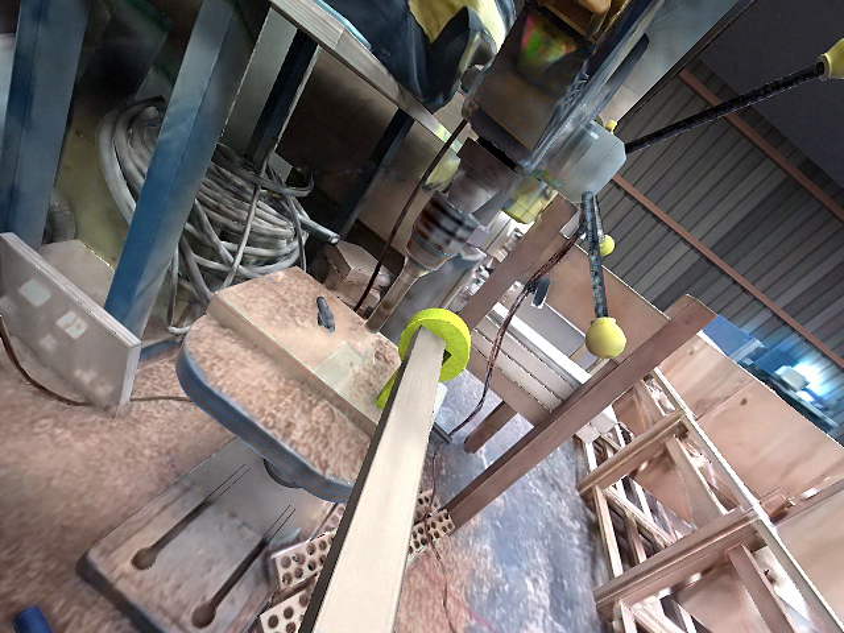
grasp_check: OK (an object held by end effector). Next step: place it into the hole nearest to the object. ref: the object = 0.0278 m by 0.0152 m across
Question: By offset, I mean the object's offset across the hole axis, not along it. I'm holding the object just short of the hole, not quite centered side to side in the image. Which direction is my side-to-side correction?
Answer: Rightward.
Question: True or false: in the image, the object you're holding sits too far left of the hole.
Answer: True
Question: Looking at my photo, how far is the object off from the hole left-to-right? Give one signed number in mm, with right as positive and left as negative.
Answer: -7 mm
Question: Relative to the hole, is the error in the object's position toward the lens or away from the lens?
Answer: Toward the lens
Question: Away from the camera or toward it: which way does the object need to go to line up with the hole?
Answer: away
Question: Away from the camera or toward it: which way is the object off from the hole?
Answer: toward
